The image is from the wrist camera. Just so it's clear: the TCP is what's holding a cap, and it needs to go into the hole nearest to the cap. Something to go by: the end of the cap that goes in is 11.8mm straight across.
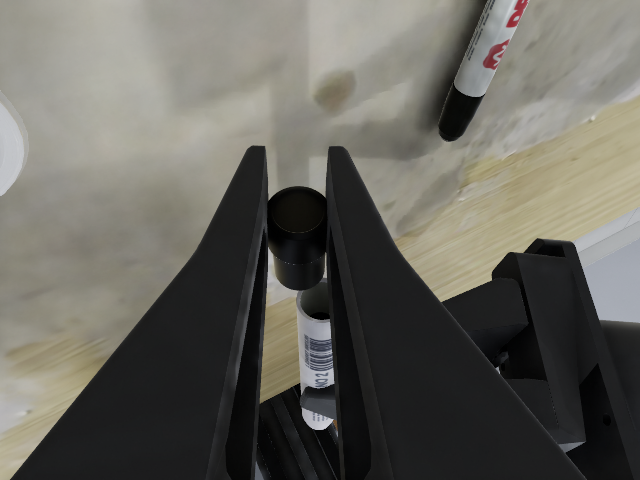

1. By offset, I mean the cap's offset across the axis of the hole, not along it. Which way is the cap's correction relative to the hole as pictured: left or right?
Right

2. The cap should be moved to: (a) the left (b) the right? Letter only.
b

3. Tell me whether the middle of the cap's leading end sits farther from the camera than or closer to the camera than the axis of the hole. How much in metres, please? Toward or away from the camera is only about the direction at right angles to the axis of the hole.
Closer, 0.0038 m

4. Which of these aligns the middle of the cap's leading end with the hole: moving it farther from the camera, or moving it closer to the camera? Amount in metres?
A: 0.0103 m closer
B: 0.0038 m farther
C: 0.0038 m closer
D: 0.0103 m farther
B

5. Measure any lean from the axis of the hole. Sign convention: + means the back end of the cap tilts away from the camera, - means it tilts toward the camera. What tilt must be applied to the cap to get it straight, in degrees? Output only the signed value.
+1.7
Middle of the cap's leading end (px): (299, 269)
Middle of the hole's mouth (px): (322, 299)
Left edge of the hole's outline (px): (299, 299)
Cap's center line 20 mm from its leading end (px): (298, 221)
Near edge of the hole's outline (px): (322, 319)
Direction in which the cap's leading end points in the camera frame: [-0.02, 0.53, 0.84]
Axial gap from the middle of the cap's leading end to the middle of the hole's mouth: 0.0221 m
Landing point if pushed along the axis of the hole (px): (301, 312)
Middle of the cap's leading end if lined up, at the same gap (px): (323, 255)
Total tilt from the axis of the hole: 1.7 degrees
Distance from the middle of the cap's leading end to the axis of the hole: 0.0068 m
